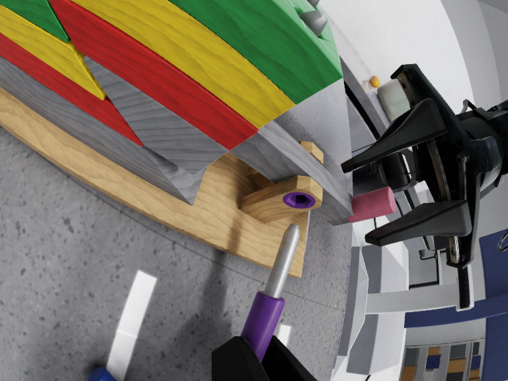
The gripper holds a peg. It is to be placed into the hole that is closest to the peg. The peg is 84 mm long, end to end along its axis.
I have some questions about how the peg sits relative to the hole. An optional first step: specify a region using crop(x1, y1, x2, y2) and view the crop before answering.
crop(230, 180, 340, 290)
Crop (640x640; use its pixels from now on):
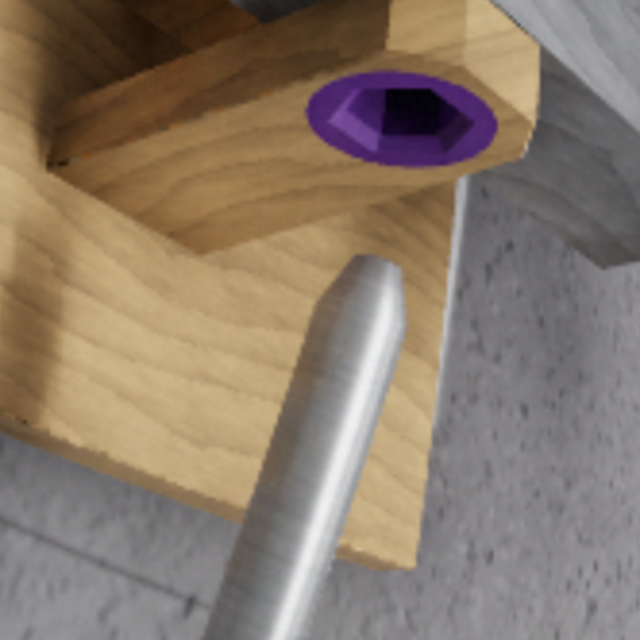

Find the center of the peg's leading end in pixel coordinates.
[378, 260]

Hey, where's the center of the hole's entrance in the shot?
[401, 120]

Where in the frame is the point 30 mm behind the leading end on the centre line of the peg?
[265, 604]

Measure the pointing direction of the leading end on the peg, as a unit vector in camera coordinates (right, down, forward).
[0.33, -0.91, 0.26]

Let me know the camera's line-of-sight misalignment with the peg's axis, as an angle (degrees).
80°

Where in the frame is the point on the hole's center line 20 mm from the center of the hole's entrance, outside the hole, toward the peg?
[375, 333]

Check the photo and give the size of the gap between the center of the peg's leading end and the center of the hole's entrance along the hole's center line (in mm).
13 mm

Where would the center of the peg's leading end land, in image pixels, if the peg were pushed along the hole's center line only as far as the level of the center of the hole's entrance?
[395, 120]

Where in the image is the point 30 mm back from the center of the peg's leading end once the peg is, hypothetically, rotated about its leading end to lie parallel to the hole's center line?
[326, 617]

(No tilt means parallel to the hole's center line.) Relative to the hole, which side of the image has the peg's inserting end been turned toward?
Right

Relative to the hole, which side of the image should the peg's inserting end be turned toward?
Left

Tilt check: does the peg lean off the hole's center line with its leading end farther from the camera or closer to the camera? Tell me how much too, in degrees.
closer, 13°

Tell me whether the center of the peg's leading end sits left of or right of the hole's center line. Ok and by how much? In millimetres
left, 1 mm

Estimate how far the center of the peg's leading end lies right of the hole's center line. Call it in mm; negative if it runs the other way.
-1

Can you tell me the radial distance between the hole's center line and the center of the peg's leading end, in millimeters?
1 mm
